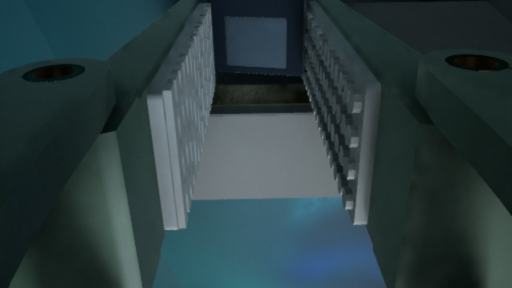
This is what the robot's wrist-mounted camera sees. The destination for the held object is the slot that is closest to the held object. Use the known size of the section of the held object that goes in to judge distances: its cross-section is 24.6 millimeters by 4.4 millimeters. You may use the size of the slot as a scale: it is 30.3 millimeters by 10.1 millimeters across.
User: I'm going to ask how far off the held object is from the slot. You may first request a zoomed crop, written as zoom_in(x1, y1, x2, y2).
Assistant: zoom_in(220, 0, 420, 200)
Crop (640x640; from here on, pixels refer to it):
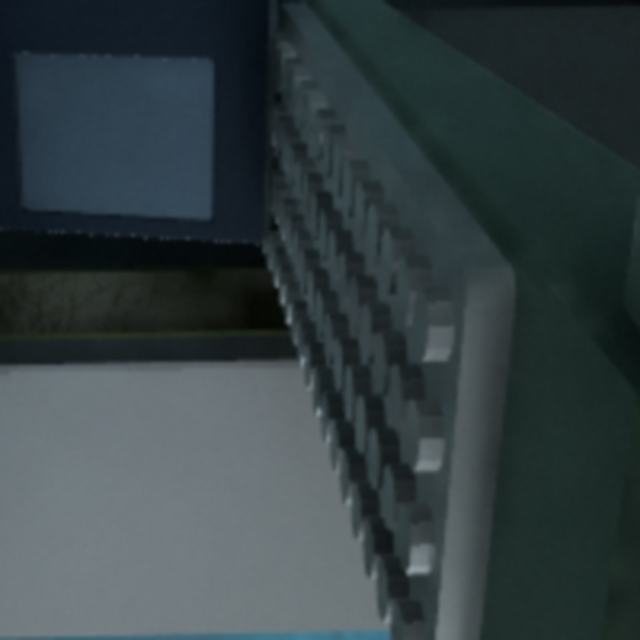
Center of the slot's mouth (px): (130, 301)
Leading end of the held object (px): (122, 227)
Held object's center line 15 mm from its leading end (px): (118, 45)
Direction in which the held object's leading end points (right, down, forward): [0.02, 0.90, 0.44]
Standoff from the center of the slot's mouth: 7 mm
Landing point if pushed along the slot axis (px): (122, 303)

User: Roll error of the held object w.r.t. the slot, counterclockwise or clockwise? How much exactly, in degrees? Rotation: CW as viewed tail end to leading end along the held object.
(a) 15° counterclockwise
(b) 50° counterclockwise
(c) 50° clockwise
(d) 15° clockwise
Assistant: d

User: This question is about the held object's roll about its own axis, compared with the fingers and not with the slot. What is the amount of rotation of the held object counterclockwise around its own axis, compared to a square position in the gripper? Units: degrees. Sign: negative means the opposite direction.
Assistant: -15

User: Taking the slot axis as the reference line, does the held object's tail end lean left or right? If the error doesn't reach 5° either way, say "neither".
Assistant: neither

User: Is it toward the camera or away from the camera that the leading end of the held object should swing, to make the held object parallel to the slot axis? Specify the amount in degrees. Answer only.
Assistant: Away, 11°

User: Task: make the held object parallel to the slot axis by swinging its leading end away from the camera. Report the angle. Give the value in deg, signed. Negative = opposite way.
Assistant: 11

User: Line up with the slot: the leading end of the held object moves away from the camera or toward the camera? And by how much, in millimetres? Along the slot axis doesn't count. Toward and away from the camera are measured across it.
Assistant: 0 mm

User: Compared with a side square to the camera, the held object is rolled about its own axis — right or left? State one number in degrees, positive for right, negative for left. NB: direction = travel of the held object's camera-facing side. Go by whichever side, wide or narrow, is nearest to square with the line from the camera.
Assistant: -14

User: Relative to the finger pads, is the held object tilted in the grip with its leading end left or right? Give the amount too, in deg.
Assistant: 0°
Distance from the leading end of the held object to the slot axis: 1 mm
